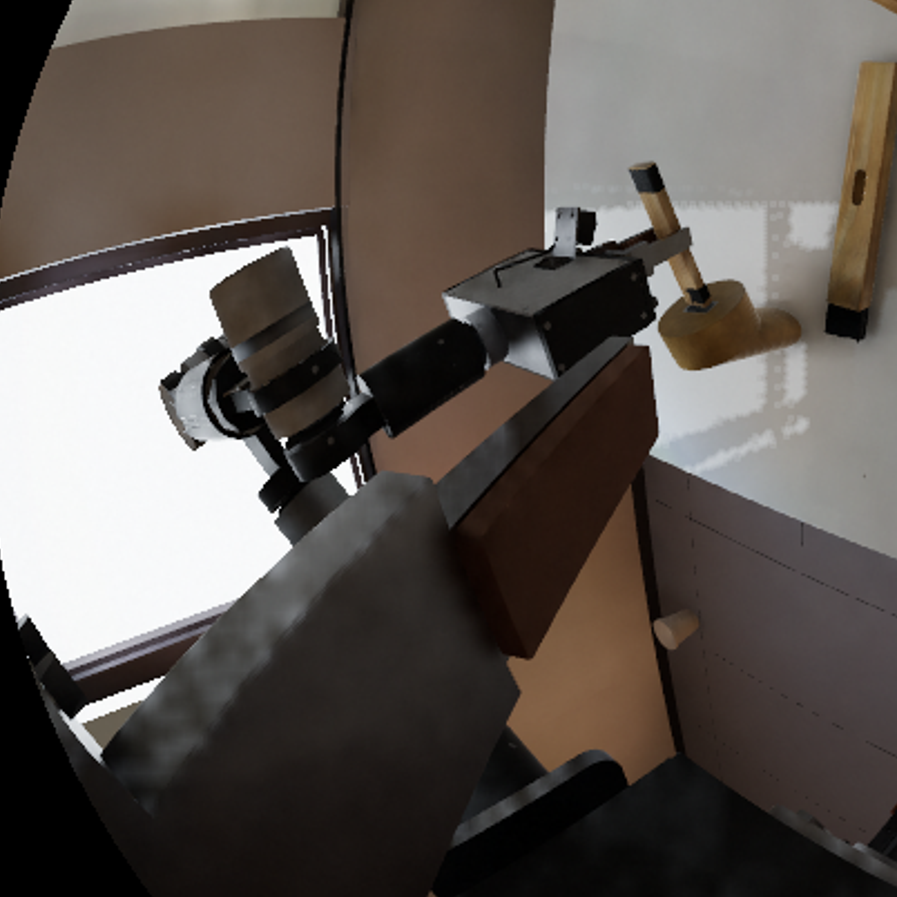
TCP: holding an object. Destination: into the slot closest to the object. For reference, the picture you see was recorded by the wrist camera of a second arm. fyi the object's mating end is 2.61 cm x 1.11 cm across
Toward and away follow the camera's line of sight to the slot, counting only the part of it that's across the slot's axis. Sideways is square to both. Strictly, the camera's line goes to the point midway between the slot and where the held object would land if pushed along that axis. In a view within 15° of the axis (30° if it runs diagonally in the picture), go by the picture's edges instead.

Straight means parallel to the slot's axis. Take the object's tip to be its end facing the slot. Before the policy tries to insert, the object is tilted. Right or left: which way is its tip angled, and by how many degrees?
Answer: Left, 3 degrees
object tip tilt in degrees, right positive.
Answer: -3
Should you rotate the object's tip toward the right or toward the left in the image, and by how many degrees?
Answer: Toward the right, 3°
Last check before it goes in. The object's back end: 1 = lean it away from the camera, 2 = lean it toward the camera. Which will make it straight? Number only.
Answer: 1
